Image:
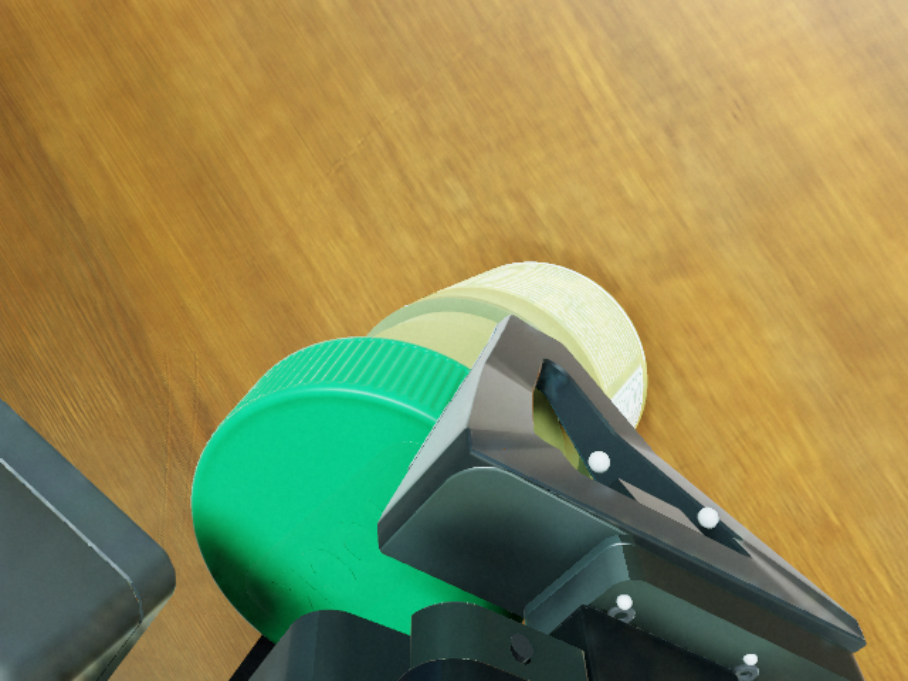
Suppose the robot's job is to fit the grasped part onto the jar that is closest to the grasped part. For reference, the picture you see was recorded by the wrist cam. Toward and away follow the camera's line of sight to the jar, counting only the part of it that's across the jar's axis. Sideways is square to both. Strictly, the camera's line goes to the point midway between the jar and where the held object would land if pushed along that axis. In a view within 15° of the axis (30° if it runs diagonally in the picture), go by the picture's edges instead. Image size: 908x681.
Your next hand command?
Tilt the grasped part's tail end 15° up in the image and 2° farther from the camera, pivoting on its leading end. Then slide it straight on.
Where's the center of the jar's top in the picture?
[440, 448]
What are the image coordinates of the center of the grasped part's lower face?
[387, 488]
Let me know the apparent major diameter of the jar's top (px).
264
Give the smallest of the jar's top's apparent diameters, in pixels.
221
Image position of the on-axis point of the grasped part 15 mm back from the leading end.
[364, 533]
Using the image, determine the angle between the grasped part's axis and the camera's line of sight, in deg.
38
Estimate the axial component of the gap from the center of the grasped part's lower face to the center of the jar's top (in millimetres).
24.0
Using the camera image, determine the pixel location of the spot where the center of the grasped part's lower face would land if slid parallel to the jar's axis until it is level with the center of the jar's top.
[439, 447]
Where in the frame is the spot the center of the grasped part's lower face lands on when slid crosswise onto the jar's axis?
[389, 488]
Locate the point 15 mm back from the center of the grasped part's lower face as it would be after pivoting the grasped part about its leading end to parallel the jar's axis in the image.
[348, 519]
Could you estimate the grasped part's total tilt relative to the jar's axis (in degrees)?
15
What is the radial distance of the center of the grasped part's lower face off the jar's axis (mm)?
0.4
